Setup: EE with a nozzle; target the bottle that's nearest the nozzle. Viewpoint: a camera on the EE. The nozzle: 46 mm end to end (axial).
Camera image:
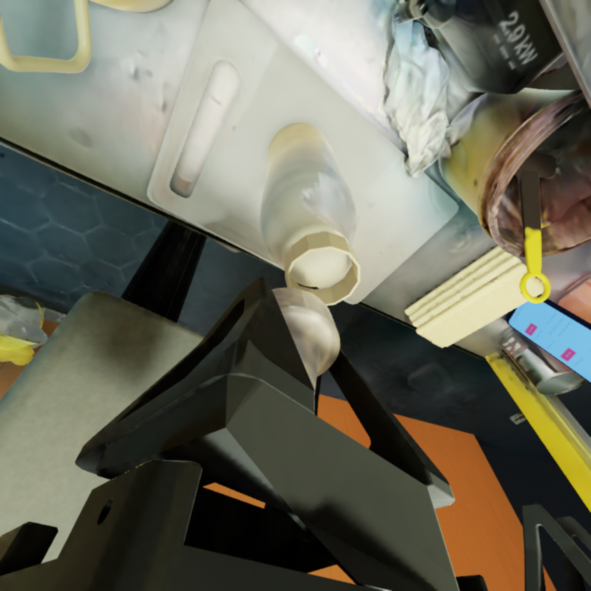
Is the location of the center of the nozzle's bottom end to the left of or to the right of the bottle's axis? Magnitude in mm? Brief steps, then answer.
Leading end at [286, 325], bottle at [323, 279]
Gap along the axis ≈ 22.2 mm
Pushed straight on, it lands at [285, 294]
Its miss has a component of 39.6 px left
Scale that way ≈ 1.92 px/mm
Offset = 39.6 / 1.92 = 20.6 mm
=> 20.6 mm left

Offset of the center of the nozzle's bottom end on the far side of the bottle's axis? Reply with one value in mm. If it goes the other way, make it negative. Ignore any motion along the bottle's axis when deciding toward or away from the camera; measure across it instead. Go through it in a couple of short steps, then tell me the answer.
Leading end at [286, 325], bottle at [323, 279]
Gap along the axis ≈ 22.2 mm
Pushed straight on, it lands at [285, 294]
Its miss has a component of 10.2 px to the far side
Scale that way ≈ 1.47 px/mm
Offset = 10.2 / 1.47 = 6.9 mm
=> 6.9

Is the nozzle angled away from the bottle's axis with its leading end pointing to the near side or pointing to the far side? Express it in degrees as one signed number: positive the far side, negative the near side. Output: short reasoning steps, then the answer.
If it were straight, the nozzle would be seen about 47° from end-on
It's seen about 38° from end-on
Its rear end leans 47 - 38 = 9° to the near side, so its leading end points to the far side
=> 9

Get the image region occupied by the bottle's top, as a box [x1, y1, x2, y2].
[286, 247, 359, 306]

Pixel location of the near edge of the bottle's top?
[321, 247]

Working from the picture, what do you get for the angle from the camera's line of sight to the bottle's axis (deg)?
39
